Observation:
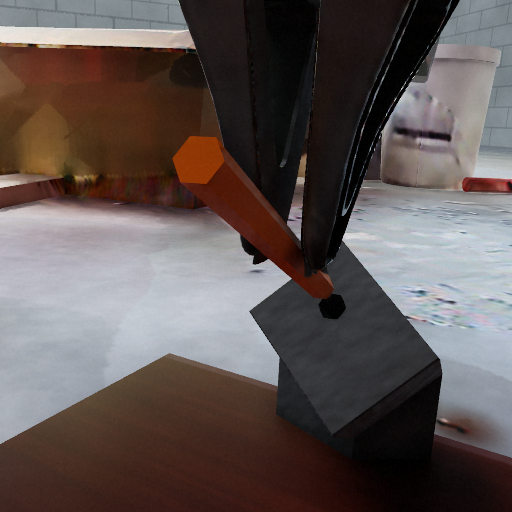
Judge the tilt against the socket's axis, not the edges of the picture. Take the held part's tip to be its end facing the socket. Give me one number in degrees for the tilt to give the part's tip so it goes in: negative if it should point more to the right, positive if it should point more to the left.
-2.3°
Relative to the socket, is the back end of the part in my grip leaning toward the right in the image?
Yes
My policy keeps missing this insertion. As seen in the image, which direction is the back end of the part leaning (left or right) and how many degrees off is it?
Right, 2.3 degrees
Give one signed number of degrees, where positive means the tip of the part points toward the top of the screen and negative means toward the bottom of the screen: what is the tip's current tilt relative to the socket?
4.5
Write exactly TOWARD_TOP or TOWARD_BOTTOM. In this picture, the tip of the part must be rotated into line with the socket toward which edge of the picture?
TOWARD_BOTTOM
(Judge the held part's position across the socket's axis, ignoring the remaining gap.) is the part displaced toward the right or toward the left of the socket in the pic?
toward the right
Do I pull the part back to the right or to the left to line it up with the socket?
left
